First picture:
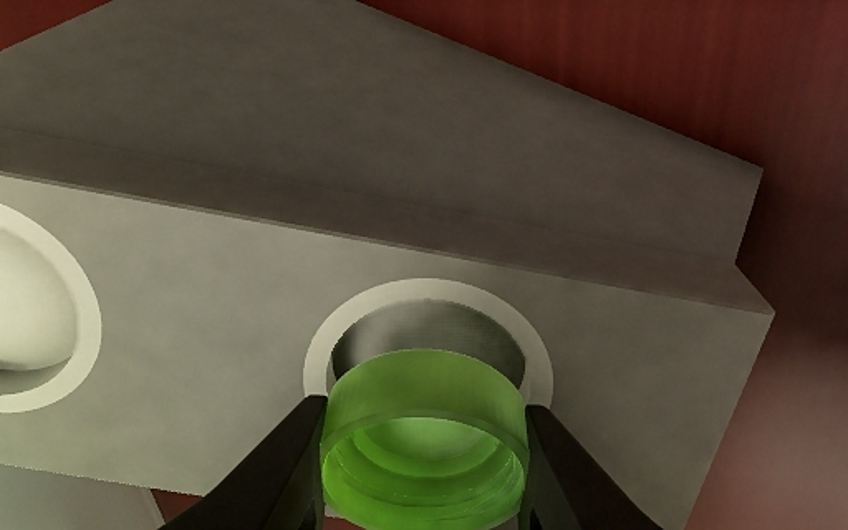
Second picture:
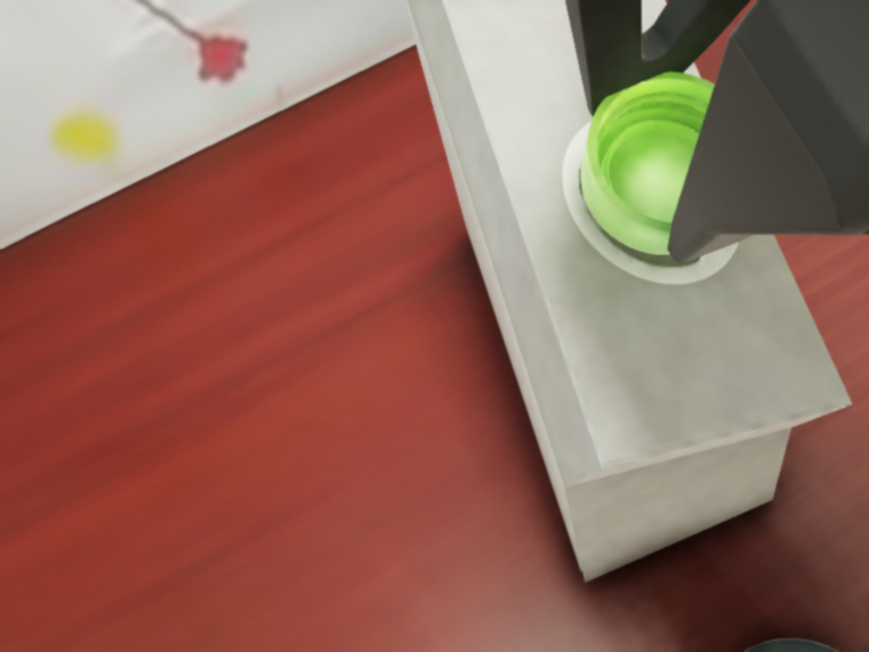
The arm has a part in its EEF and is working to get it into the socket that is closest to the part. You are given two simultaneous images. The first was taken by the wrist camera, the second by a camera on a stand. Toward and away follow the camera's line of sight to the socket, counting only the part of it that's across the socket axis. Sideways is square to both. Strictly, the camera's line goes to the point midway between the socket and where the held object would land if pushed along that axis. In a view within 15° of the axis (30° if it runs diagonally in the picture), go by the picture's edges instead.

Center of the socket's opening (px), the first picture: [428, 387]
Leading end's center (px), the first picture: [426, 412]
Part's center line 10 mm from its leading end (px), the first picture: [424, 466]
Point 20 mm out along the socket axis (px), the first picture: [426, 469]
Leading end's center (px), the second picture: [656, 182]
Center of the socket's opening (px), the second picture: [653, 193]
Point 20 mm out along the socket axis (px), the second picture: [707, 132]
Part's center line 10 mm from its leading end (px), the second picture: [670, 156]
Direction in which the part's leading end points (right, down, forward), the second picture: [0.04, 0.28, 0.96]
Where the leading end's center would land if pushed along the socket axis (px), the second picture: [646, 195]
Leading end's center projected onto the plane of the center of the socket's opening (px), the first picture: [426, 396]
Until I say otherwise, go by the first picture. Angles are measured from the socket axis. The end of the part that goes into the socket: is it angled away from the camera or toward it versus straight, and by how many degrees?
Toward the camera, 15°
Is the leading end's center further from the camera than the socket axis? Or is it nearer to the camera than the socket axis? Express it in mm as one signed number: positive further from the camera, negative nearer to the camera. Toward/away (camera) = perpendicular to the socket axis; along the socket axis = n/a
+1.7
